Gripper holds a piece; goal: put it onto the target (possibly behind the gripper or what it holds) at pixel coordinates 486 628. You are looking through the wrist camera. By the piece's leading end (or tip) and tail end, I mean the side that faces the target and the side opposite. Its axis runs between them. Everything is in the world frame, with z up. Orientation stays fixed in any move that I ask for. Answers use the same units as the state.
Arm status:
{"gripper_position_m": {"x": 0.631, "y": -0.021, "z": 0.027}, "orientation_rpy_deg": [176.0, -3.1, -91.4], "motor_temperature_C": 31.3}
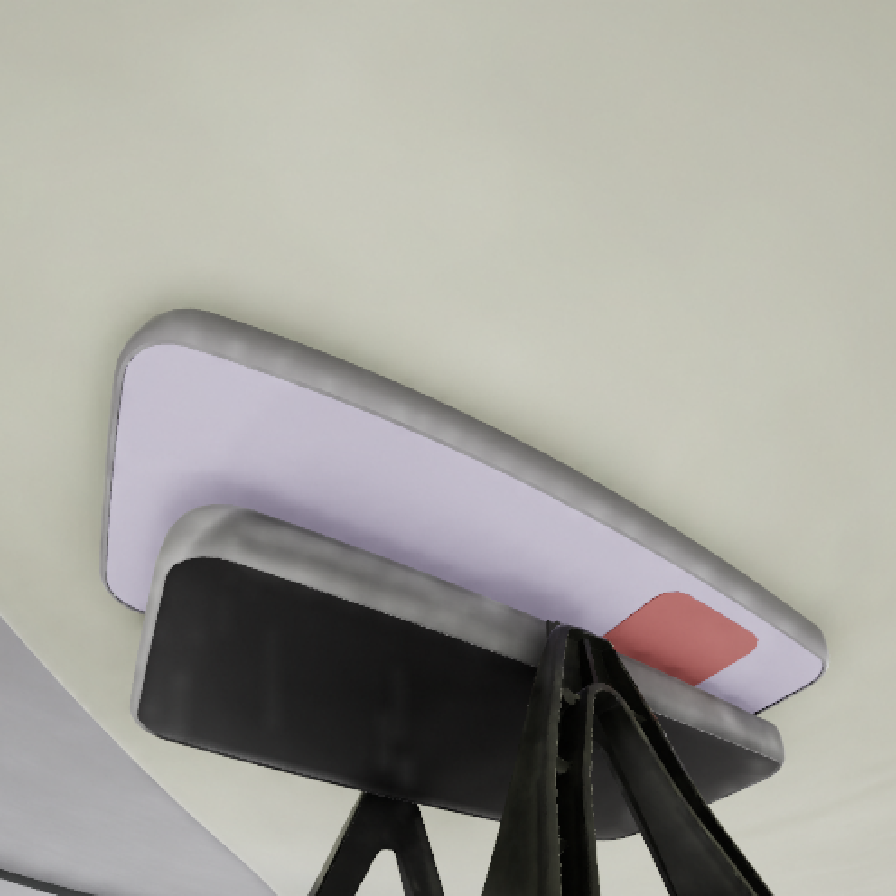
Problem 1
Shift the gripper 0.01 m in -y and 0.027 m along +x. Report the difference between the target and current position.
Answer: {"x": 0.027, "y": -0.010, "z": 0.000}
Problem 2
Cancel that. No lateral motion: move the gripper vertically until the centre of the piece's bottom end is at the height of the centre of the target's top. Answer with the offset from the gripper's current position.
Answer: {"x": 0.000, "y": 0.000, "z": -0.007}
